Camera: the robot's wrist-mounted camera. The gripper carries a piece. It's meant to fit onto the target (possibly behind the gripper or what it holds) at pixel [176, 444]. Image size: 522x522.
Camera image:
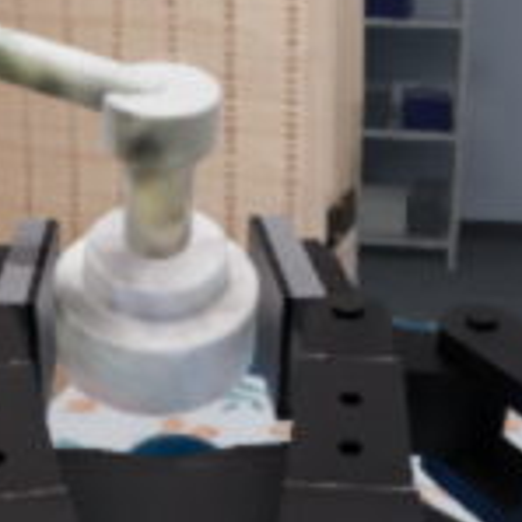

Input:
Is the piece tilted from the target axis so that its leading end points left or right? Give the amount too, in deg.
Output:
left, 1 deg
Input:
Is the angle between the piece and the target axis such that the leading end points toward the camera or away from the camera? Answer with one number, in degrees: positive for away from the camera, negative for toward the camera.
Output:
+20
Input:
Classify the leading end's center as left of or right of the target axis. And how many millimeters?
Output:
left, 4 mm
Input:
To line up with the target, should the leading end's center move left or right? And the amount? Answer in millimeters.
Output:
right, 4 mm
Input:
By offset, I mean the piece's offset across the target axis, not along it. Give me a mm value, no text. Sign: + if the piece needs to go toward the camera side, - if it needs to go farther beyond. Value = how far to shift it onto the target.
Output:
3
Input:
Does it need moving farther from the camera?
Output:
No.
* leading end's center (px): [154, 346]
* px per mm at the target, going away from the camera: 2.6
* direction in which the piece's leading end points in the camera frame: [-0.03, 0.88, 0.48]
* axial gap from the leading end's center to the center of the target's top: 19 mm
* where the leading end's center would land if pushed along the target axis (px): [154, 437]
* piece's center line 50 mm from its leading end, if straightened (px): [154, 72]
